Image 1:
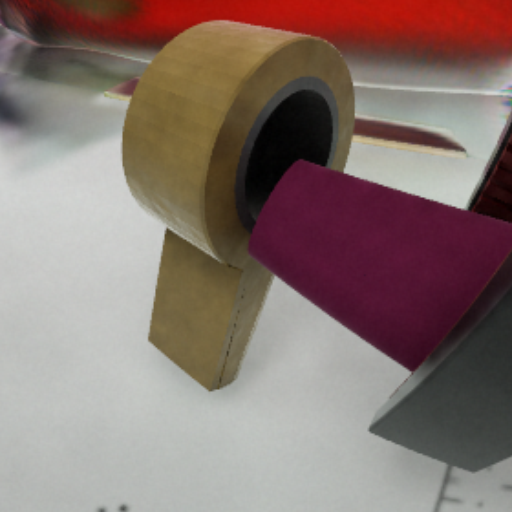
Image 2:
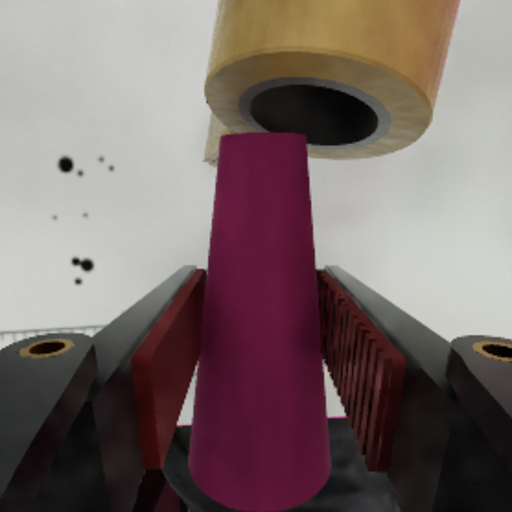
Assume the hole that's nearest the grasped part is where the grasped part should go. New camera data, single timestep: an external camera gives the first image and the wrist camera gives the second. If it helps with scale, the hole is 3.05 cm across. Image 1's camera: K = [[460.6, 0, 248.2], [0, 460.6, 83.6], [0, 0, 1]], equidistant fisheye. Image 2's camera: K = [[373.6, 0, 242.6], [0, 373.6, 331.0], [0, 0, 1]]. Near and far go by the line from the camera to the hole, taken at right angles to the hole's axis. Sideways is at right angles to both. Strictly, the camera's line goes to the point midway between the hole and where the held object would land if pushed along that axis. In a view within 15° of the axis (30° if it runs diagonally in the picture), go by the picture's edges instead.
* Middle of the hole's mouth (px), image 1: (293, 159)
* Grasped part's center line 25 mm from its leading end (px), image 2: (262, 237)
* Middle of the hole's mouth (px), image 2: (312, 119)
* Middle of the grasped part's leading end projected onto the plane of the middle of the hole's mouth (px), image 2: (265, 118)

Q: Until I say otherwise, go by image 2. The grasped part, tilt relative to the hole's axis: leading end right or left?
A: Left

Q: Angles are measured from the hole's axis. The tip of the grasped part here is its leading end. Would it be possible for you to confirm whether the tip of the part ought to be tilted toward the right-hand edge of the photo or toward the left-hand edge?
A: It ought to be tilted toward the right-hand edge.
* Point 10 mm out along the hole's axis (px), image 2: (303, 163)

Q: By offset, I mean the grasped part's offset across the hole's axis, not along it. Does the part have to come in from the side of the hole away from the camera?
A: Yes
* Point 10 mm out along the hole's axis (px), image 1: (333, 174)

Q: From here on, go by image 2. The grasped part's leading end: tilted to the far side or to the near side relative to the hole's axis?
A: Near side

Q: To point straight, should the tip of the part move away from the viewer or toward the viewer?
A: away
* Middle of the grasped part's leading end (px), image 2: (262, 136)
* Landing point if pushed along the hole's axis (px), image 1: (260, 200)
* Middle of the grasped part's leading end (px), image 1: (277, 208)

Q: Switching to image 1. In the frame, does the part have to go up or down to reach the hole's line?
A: It has to go up in the frame.

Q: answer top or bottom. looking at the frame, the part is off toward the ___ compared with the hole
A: bottom

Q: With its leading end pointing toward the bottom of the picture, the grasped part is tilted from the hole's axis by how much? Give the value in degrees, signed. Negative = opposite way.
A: -4

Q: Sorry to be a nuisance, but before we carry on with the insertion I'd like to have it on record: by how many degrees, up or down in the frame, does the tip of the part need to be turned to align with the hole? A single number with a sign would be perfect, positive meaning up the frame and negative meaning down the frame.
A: -4°
